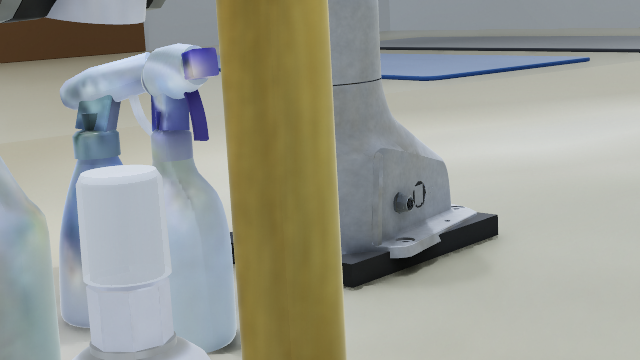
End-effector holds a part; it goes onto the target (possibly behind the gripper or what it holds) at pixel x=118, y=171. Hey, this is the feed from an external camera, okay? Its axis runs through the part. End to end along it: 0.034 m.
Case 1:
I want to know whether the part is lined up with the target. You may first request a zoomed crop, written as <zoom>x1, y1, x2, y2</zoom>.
<zoom>0, 0, 280, 280</zoom>
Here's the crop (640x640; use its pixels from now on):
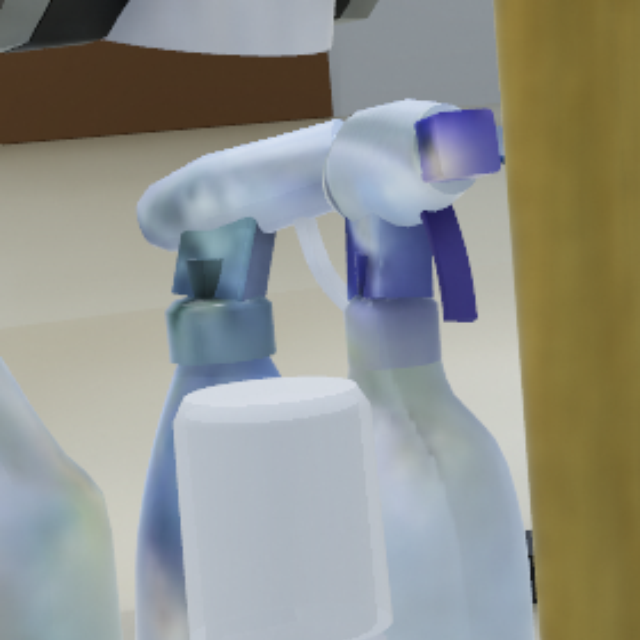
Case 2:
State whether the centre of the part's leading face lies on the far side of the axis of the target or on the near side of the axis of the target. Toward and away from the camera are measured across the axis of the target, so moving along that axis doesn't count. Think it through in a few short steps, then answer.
Leading end at [199, 33], target at [270, 390]
Gap along the axis ≈ 31.8 mm
Pushed straight on, it lands at [234, 410]
Its miss has a component of 16.3 px to the near side
Scale that way ≈ 1.78 px/mm
Offset = 16.3 / 1.78 = 9.2 mm
Final answer: Near side
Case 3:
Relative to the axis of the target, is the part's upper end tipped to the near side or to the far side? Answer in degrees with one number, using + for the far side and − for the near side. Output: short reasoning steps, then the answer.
If it were straight, the part would be seen about 90° from end-on
It's seen about 82° from end-on
Its upper end leans 90 - 82 = 8° to the near side, so its leading end points to the far side
Final answer: -8
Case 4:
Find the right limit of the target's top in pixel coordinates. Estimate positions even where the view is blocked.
[363, 382]
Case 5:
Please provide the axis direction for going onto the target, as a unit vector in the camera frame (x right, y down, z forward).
[0.06, 0.98, 0.17]
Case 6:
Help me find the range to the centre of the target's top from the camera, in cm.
21.4 cm
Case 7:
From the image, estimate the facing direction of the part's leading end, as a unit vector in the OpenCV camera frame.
[-0.11, 0.96, 0.27]
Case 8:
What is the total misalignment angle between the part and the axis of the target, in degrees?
11
